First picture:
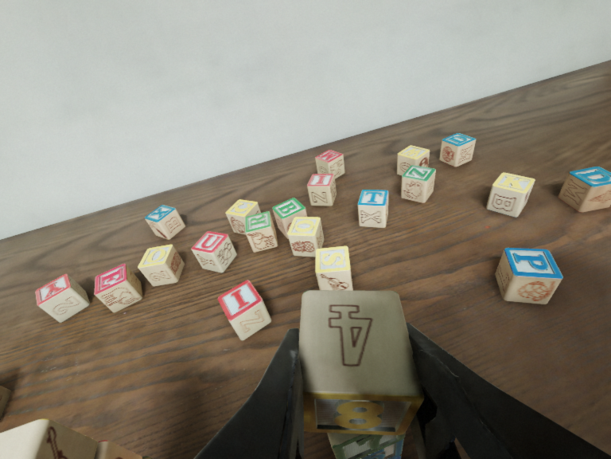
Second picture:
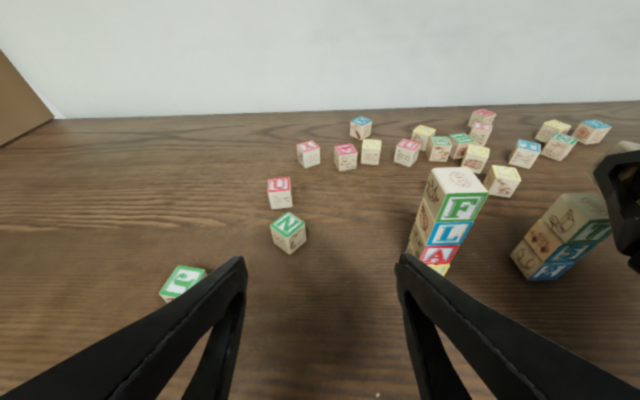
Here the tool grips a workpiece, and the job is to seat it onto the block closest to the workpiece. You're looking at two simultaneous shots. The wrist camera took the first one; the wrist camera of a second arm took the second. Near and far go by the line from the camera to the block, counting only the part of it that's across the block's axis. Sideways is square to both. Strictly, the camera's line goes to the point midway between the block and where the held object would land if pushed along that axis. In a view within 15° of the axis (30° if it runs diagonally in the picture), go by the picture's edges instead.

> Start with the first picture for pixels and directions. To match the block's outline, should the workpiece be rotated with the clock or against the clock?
against
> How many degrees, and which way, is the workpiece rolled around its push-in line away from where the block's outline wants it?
20° clockwise.
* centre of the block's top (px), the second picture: (593, 205)
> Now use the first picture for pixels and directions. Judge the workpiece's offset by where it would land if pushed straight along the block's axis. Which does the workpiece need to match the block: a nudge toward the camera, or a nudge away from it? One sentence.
It needs a nudge away from the camera.
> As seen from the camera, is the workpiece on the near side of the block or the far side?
near
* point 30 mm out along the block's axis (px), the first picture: (347, 350)
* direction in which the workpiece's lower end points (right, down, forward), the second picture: [-0.09, 0.71, 0.70]
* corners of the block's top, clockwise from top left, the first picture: (307, 365), (369, 340), (408, 414), (332, 447)
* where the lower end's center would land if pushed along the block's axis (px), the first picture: (352, 403)
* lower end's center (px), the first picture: (348, 381)
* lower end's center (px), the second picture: (615, 190)
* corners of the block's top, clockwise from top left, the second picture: (561, 193), (595, 192), (630, 218), (591, 219)
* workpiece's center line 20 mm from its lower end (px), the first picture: (352, 352)
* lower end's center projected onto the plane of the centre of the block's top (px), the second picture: (595, 209)
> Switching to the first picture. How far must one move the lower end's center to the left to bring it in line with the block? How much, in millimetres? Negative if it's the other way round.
-1
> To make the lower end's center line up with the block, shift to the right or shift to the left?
right
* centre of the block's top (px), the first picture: (353, 387)
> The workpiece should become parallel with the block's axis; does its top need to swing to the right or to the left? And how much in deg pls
7 deg left
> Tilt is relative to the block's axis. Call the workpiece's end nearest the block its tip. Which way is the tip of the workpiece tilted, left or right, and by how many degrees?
Left, 7 degrees
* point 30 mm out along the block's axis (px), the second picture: (623, 174)
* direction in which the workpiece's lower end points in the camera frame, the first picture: [0.05, 0.76, 0.64]
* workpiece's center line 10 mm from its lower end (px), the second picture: (628, 179)
